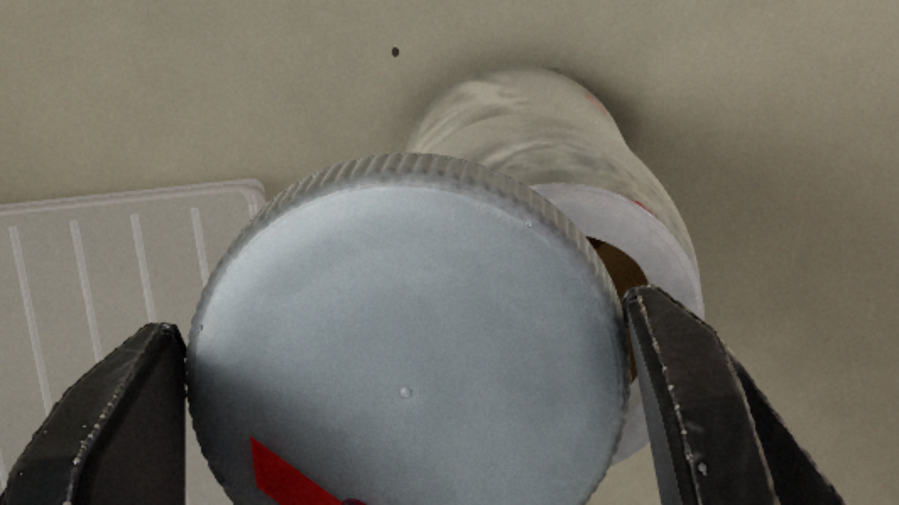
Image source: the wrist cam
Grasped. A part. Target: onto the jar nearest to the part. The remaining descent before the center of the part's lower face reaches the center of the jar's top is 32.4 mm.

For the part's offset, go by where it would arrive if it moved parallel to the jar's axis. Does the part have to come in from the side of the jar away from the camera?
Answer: No

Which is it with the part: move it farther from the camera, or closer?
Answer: Move it farther from the camera, 12 mm.

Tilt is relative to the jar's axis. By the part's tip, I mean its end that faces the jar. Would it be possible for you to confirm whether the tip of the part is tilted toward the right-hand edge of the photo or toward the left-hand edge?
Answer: It is tilted toward the right-hand edge.

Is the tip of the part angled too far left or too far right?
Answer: Too far right

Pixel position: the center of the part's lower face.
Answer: (414, 360)

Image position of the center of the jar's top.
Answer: (555, 344)

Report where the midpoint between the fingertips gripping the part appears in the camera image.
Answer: (402, 336)

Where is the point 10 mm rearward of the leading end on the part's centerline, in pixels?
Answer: (405, 394)

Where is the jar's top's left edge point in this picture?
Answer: (404, 359)

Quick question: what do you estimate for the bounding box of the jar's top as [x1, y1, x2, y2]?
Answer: [406, 199, 702, 481]

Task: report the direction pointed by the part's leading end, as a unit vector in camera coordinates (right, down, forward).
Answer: [0.01, -0.25, 0.97]

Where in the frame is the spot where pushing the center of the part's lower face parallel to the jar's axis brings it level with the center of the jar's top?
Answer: (419, 278)
